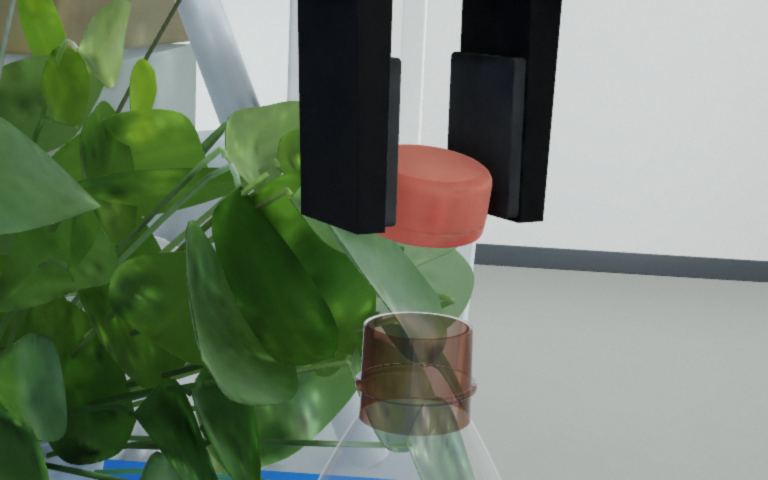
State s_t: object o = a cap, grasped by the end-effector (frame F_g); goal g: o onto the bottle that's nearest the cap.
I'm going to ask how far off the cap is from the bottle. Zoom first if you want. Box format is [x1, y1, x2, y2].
[250, 100, 560, 410]
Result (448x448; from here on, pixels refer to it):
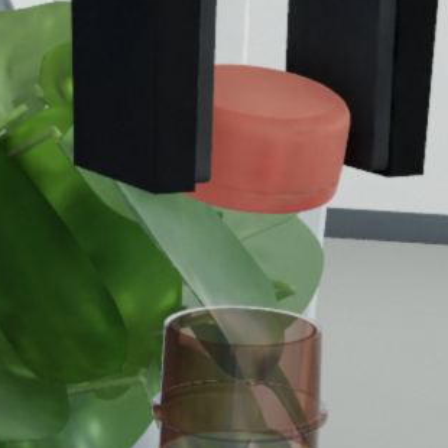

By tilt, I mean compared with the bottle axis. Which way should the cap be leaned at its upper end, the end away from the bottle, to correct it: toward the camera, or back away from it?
Back away from it

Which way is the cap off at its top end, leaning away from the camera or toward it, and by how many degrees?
Toward the camera, 10°

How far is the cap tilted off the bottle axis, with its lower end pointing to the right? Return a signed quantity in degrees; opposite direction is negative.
-6

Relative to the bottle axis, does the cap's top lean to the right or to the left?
Right

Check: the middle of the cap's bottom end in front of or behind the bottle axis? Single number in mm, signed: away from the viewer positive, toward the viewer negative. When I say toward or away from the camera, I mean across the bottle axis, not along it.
5

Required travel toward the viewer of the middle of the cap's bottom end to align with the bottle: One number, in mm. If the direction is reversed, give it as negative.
5

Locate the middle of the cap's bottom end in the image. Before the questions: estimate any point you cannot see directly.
(245, 178)

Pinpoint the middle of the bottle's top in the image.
(243, 325)

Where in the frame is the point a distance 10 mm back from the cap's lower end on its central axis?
(254, 120)

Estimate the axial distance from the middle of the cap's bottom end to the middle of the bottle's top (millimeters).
23 mm

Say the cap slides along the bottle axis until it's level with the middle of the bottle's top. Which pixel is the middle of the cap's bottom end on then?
(238, 317)

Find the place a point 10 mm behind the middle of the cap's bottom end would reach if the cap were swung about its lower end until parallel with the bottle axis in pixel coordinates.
(248, 117)
